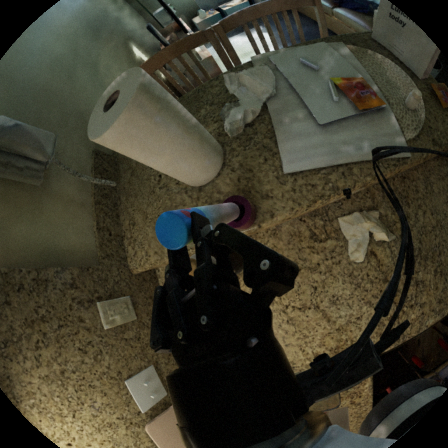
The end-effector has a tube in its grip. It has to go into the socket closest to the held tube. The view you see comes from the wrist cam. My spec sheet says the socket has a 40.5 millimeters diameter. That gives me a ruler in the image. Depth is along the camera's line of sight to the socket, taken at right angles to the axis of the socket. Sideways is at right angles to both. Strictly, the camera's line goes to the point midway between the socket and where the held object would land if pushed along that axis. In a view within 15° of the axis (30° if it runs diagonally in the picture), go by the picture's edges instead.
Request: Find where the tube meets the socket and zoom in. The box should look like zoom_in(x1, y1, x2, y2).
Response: zoom_in(160, 150, 260, 250)
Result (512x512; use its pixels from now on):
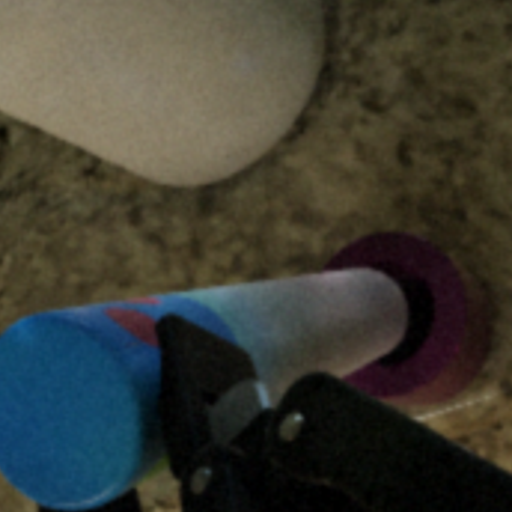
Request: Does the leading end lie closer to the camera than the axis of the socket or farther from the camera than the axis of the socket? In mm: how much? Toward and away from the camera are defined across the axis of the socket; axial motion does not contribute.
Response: farther, 5 mm
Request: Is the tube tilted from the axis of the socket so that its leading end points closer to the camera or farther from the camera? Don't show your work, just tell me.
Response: farther
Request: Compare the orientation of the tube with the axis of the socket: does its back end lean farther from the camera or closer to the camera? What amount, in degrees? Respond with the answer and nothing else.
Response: closer, 12°
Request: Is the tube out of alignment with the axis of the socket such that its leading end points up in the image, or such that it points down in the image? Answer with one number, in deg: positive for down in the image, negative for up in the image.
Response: -10
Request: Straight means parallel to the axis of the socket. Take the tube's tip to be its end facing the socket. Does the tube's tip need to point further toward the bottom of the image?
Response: Yes
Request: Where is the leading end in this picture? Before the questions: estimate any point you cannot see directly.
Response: (364, 313)
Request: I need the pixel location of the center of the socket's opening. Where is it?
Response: (384, 313)
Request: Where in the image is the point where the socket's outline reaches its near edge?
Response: (430, 334)
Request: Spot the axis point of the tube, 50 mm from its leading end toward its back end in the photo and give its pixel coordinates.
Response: (327, 327)
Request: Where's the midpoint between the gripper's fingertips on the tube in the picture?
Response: (139, 406)
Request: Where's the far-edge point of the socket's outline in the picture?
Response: (339, 293)
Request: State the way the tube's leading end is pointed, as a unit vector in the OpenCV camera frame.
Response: [0.28, -0.15, 0.95]
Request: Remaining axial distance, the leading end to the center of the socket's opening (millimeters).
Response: Hard to tell from this far: about 0 to 28 mm. A closer look would help.
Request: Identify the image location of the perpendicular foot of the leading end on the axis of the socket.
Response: (379, 311)
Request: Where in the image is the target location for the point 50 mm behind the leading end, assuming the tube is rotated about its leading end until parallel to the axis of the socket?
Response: (311, 290)
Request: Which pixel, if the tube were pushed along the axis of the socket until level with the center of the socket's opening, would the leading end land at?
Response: (369, 315)
